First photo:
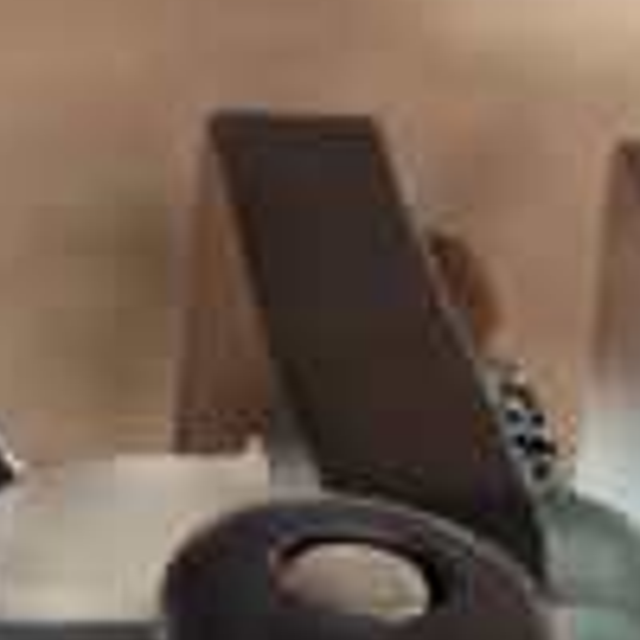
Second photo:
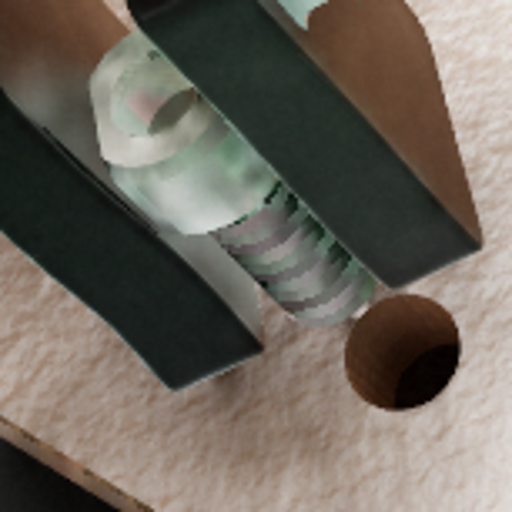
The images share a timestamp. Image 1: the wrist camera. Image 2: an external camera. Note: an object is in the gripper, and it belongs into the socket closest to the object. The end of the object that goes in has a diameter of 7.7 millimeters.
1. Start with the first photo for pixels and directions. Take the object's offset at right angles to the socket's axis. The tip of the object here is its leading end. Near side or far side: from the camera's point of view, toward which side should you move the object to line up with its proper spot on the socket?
Far side
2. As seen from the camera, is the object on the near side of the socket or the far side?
near
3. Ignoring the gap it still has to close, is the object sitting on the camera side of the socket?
Yes
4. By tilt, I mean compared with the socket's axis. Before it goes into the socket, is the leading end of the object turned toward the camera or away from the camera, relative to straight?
away
